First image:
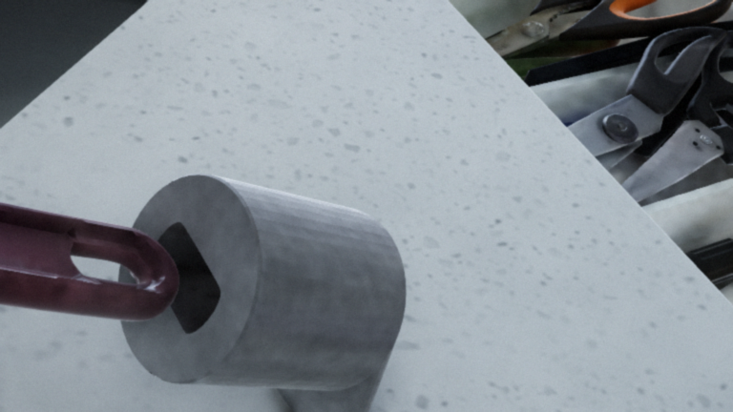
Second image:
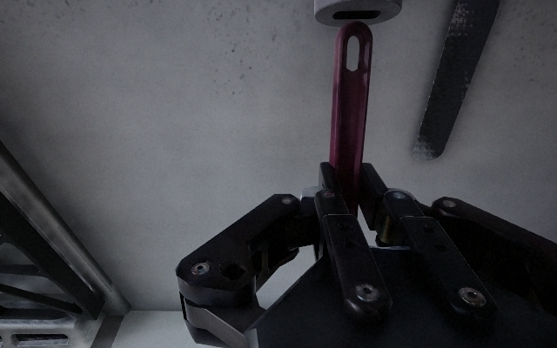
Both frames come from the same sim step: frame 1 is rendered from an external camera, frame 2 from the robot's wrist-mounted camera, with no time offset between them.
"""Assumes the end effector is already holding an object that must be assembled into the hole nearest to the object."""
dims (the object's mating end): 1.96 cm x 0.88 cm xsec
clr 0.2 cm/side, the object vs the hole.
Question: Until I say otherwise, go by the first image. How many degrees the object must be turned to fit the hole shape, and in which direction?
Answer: 10° counterclockwise
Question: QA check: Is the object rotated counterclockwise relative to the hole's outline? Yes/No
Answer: No
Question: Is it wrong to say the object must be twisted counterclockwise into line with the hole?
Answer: No
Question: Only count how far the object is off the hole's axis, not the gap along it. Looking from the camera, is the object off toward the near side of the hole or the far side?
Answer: Far side
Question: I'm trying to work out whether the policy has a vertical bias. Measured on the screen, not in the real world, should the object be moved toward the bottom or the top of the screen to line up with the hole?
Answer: Top
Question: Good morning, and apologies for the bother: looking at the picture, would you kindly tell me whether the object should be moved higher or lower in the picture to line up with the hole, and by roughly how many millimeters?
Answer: Higher, by 1.2 mm
